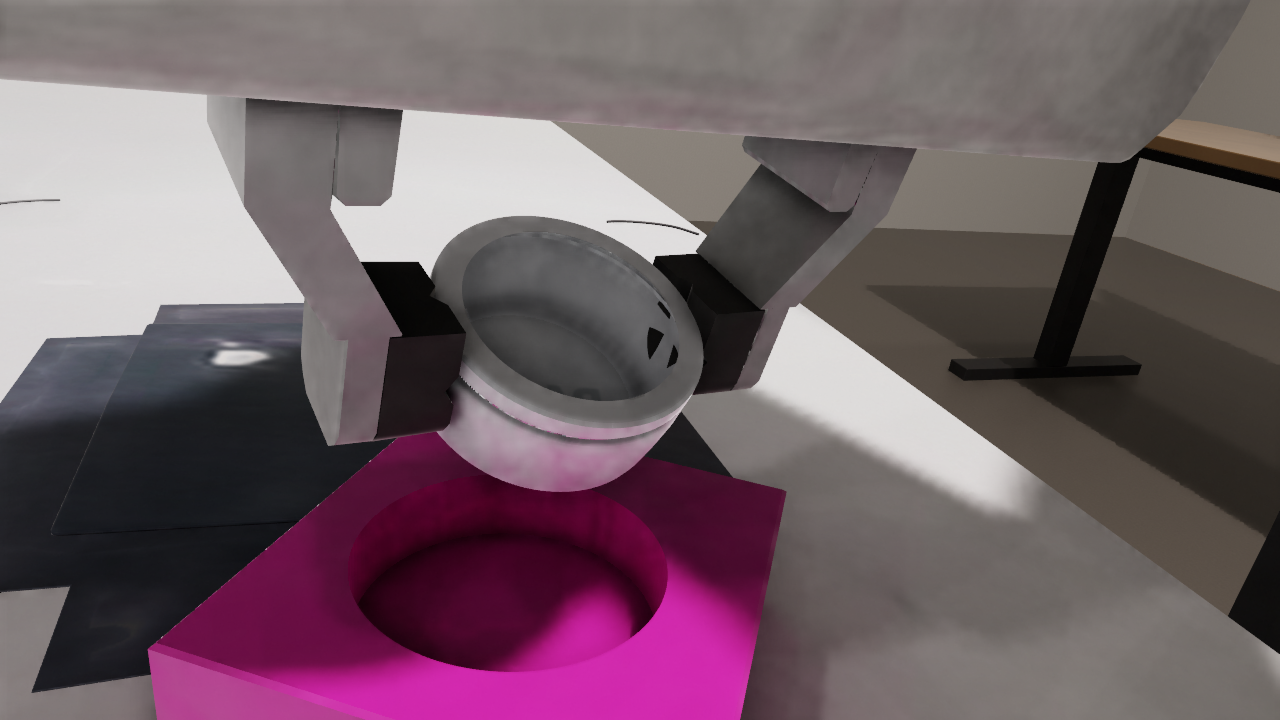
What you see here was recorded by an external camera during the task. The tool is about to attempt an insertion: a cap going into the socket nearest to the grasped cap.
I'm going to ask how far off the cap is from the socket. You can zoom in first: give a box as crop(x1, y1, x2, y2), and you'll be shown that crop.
crop(300, 140, 880, 720)
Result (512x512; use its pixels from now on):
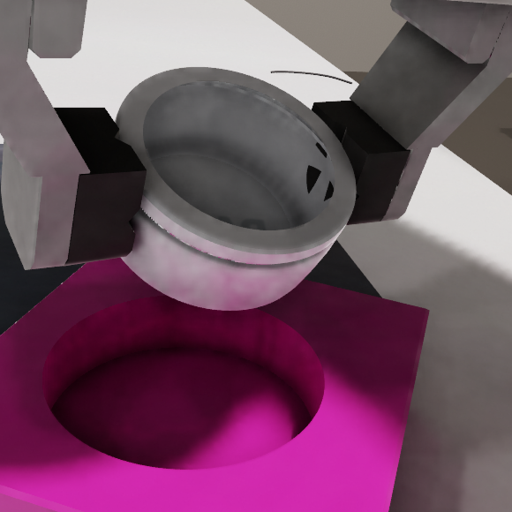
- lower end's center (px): (207, 223)
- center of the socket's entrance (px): (187, 367)
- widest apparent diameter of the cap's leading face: 215 px
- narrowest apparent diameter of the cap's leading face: 158 px
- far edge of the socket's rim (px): (194, 295)
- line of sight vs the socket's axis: 53.3°
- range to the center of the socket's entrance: 12.1 cm
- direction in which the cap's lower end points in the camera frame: [-0.38, 0.64, 0.67]
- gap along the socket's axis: 14 mm
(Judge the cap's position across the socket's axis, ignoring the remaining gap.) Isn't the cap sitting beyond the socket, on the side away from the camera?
Yes
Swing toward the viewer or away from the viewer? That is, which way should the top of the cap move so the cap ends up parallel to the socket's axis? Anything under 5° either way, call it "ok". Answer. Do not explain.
away
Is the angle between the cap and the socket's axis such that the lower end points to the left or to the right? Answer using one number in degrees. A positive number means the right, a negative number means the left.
-14.0
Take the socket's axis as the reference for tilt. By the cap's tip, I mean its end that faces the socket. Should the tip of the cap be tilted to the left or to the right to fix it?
The tip should be tilted to the right.
